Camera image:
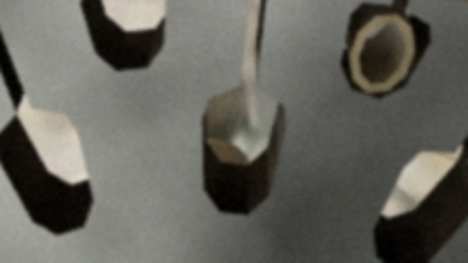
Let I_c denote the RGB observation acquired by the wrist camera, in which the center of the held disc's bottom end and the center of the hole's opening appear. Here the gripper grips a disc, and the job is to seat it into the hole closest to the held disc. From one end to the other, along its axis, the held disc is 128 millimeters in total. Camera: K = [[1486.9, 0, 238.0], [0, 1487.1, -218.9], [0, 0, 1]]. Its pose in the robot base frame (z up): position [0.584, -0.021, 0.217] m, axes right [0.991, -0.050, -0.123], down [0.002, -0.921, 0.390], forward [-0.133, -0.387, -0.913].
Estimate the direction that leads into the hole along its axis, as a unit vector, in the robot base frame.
[0.00, 0.00, -1.00]
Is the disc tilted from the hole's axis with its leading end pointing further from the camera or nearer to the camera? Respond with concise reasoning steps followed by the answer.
If it were straight, the disc would be seen about 39° from end-on
It's seen about 24° from end-on
Its back end leans 39 - 24 = 15° nearer to the camera, so its leading end points further from the camera
Answer: Further
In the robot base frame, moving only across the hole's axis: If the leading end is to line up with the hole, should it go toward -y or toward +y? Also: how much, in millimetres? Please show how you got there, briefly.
Move to the right ≈ -8.1 mm, along [0.97, -0.26, 0.00]
Move further from the camera ≈ -4.0 mm, along [-0.26, -0.97, 0.00]
y: -8.1 × -0.26 + -4.0 × -0.97 = 6.0 mm
Answer: +y, 6.0 mm
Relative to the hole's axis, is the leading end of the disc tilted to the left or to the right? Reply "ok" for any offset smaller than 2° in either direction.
Left
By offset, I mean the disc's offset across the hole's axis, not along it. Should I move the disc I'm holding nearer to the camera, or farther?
I should move it nearer.
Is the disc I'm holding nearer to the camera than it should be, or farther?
It's farther than it should be.
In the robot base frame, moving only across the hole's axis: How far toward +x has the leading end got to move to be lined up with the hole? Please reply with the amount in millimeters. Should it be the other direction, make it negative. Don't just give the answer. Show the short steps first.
Move to the right ≈ -8.1 mm, along [0.97, -0.26, 0.00]
Move further from the camera ≈ -4.0 mm, along [-0.26, -0.97, 0.00]
x: -8.1 × 0.97 + -4.0 × -0.26 = -6.8 mm
Answer: -6.8
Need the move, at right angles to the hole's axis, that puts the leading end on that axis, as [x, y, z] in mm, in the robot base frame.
[-6.8, 6.0, 0.0]
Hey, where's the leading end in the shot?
x=212, y=177
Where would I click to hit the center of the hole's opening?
x=178, y=107
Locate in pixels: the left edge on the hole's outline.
x=104, y=88
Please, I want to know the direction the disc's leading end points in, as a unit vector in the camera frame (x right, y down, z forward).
[0.00, -0.15, 0.99]
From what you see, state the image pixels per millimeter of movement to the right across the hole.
6.0
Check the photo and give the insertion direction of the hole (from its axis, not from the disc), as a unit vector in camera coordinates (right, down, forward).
[0.12, -0.39, 0.91]
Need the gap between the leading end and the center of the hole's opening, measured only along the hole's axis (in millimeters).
10.2 mm
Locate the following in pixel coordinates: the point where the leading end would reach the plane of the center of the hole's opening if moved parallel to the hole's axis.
x=221, y=138
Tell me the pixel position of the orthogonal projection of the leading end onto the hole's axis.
x=168, y=144
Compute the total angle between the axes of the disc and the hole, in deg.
16°
